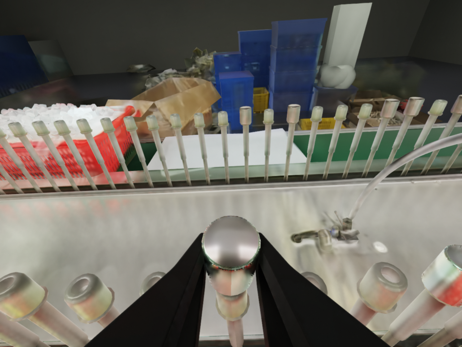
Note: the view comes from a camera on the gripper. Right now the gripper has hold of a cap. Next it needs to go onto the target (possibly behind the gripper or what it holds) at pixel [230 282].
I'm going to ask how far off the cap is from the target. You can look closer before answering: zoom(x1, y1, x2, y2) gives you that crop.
zoom(140, 187, 300, 347)
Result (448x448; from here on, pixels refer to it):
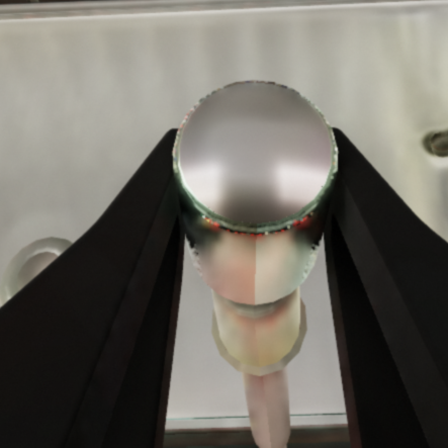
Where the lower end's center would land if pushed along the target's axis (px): (260, 295)
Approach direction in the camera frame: [0.05, 0.81, 0.59]
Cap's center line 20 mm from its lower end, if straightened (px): (247, 168)
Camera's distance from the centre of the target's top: 14.7 cm
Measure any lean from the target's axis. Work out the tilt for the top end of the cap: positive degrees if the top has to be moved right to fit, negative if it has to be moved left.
-2.6°
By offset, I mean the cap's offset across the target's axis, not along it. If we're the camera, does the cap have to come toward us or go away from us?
away from us
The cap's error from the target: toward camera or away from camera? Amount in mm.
Toward camera, 6.0 mm.
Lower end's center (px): (253, 229)
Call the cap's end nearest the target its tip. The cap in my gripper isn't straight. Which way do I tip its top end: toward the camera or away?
Away from the camera.
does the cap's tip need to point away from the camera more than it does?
no
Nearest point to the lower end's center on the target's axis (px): (246, 201)
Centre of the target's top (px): (253, 268)
